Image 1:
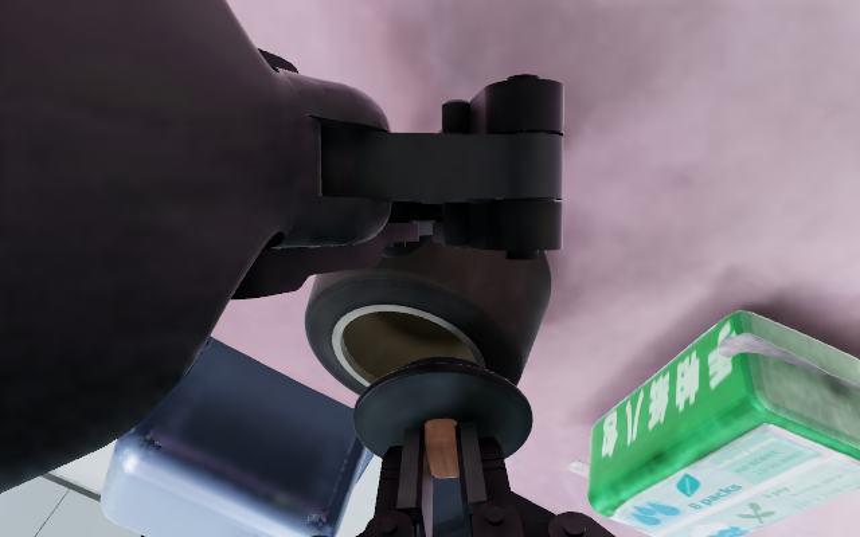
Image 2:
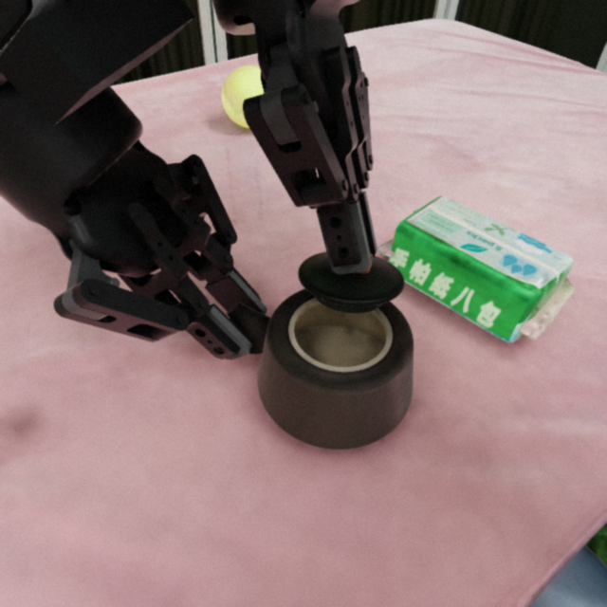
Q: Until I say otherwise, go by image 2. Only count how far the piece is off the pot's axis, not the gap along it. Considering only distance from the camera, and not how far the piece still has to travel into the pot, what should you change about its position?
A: Move it closer to the camera
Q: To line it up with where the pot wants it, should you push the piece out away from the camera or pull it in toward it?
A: Pull in
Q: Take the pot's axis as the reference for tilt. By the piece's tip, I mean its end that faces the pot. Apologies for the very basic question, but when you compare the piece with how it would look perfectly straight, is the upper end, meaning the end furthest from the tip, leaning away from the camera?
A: Yes
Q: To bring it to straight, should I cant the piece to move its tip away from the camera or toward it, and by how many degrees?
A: Tip away from the camera, 13°
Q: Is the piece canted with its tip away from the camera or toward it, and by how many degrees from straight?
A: Tip toward the camera, 13°
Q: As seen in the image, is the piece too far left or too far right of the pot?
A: Too far right
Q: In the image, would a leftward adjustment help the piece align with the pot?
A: Yes
